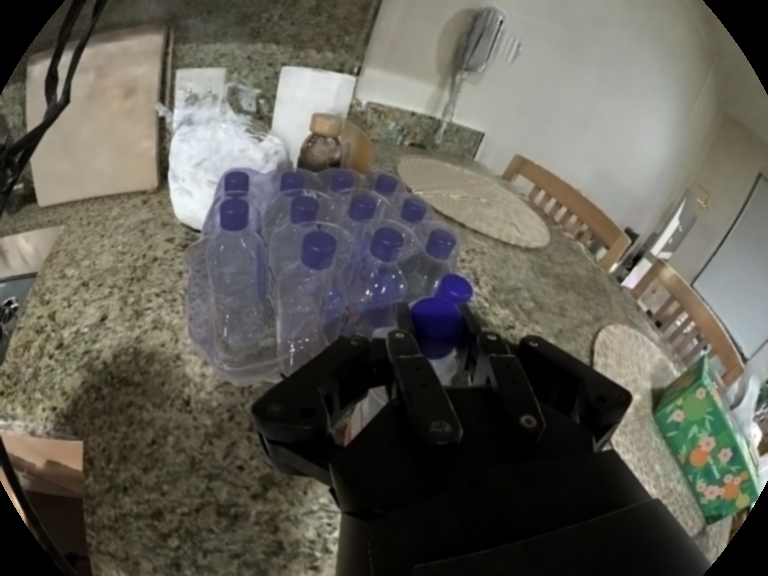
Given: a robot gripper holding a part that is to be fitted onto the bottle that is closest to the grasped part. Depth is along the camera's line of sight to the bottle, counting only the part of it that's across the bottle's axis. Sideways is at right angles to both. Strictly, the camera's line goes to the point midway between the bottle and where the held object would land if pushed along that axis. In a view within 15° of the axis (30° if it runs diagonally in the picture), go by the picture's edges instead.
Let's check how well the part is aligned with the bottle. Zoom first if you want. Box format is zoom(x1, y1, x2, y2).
zoom(340, 280, 480, 420)
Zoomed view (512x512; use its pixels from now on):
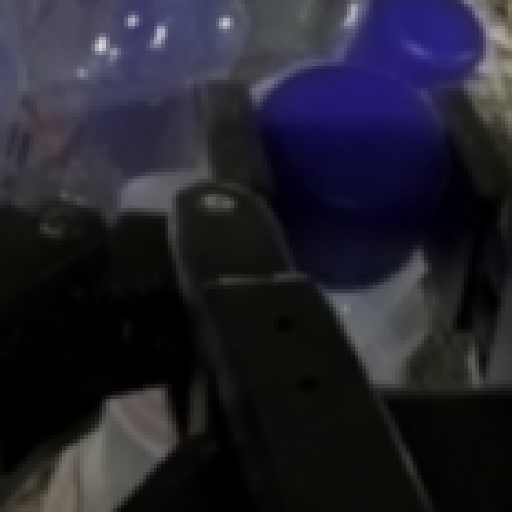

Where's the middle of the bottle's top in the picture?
(368, 299)

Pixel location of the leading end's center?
(330, 212)

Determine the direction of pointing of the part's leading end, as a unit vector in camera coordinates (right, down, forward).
[-0.05, 0.71, 0.71]

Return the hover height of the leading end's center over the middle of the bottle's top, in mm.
17.5 mm

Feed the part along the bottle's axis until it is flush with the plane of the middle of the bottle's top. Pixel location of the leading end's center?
(290, 275)

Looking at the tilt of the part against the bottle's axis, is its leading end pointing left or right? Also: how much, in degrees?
right, 9 degrees

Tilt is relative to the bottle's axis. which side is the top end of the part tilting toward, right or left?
left

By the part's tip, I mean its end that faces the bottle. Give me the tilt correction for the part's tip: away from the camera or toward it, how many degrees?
Toward the camera, 10°
